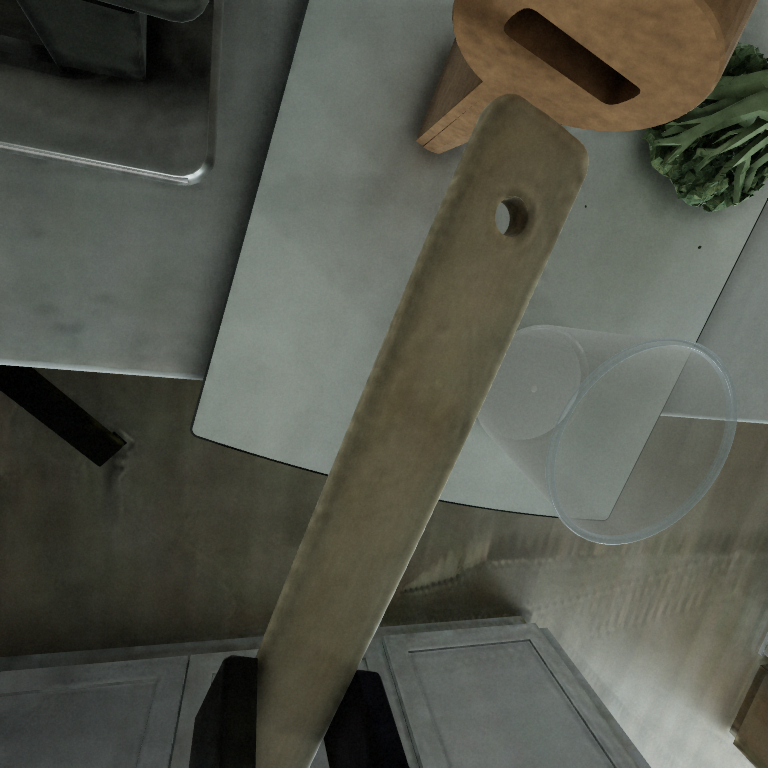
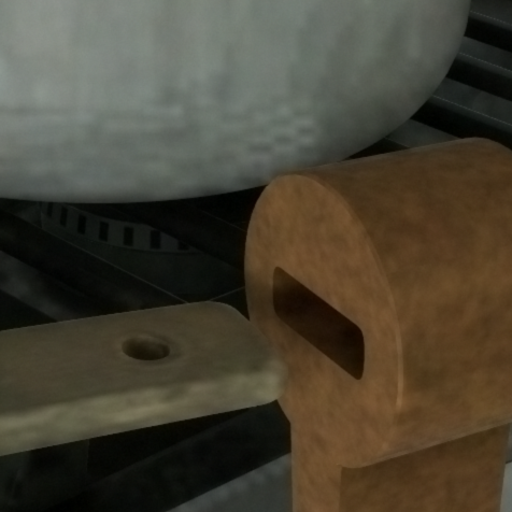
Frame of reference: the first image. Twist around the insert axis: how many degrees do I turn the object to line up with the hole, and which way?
3°, counterclockwise
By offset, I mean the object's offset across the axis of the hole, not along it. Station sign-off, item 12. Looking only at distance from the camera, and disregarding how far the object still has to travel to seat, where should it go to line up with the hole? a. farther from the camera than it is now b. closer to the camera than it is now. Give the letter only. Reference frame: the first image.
b
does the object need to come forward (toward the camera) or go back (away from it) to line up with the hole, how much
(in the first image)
forward, 1.8 mm
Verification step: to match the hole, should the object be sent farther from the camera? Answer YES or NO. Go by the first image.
NO
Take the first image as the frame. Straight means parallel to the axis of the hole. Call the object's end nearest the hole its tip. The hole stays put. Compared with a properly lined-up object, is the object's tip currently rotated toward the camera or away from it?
The tip is rotated 4° away from the camera.
